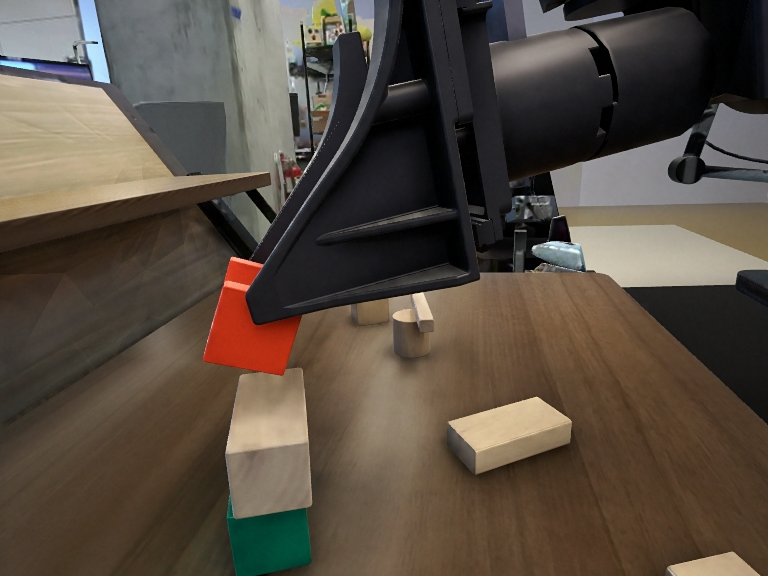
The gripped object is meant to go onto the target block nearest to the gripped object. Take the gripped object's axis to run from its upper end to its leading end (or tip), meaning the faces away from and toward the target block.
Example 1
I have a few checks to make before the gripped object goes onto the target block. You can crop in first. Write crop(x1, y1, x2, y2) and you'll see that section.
crop(140, 270, 390, 520)
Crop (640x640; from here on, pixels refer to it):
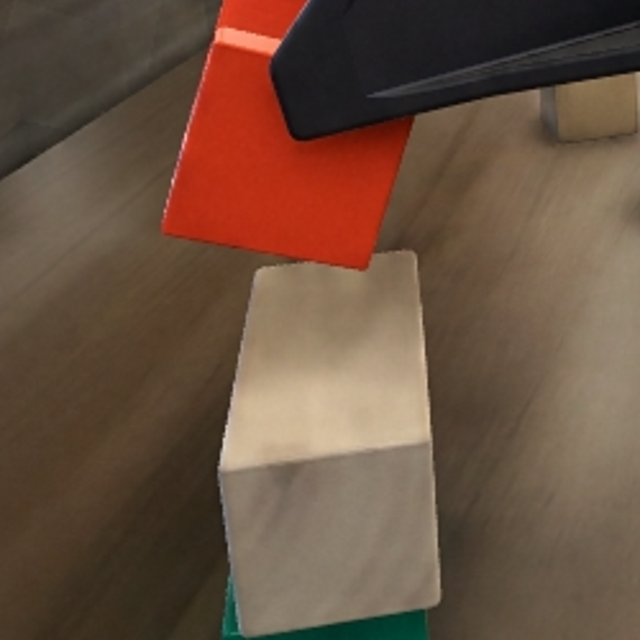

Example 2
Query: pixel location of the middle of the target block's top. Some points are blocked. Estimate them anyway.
[331, 340]

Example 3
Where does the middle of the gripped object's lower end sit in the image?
[269, 183]

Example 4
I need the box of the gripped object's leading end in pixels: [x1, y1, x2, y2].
[157, 112, 367, 273]

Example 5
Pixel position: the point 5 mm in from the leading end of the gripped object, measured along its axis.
[276, 155]

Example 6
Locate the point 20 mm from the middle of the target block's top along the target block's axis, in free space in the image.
[316, 227]

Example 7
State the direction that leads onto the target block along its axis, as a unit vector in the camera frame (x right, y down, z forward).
[0.04, 0.95, 0.29]

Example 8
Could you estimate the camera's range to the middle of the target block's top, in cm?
20.9 cm

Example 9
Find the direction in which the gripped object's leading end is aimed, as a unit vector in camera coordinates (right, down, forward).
[-0.29, 0.94, 0.16]

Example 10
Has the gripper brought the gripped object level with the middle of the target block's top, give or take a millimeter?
No

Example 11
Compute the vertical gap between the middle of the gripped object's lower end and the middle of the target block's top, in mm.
22.9

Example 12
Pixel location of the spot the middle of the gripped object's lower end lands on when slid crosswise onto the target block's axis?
[314, 210]

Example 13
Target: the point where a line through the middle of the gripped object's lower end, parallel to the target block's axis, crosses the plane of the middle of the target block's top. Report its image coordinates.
[286, 307]

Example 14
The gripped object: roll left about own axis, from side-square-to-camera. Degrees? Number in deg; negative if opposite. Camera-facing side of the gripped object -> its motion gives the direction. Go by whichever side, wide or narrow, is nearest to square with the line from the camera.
-4

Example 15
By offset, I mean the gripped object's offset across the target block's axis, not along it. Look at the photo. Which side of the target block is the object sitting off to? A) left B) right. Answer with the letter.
A

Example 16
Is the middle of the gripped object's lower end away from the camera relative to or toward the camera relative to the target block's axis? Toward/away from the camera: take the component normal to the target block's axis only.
Away

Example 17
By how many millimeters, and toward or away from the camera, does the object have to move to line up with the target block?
14.1 mm toward the camera.

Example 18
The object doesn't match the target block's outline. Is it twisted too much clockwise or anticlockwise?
anticlockwise

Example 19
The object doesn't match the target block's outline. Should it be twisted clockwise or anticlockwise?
clockwise

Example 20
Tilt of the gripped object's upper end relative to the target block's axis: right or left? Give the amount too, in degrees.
21° right

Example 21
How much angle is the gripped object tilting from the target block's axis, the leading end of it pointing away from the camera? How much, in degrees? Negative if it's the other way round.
-1
